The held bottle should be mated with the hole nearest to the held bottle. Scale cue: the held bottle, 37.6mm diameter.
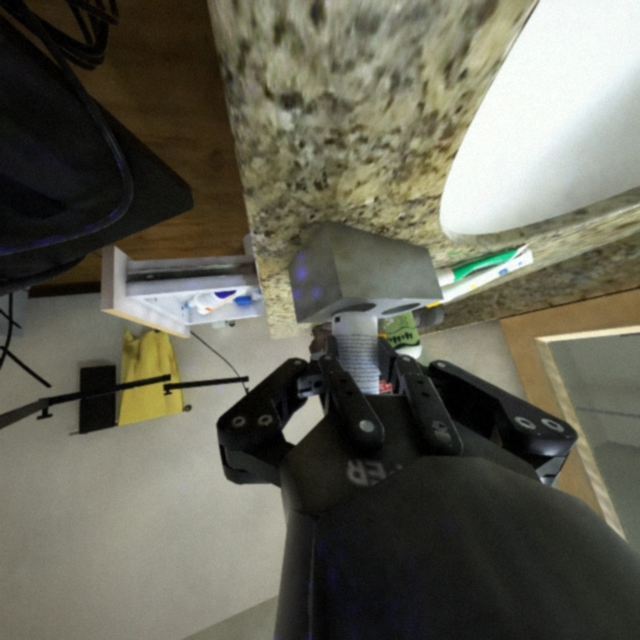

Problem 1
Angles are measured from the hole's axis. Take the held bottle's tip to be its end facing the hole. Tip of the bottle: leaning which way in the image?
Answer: Right

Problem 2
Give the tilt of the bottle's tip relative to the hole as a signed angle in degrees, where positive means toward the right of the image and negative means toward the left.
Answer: +12°

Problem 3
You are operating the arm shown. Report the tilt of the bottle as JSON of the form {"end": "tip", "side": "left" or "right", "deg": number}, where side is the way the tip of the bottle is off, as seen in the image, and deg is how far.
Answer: {"end": "tip", "side": "right", "deg": 12}
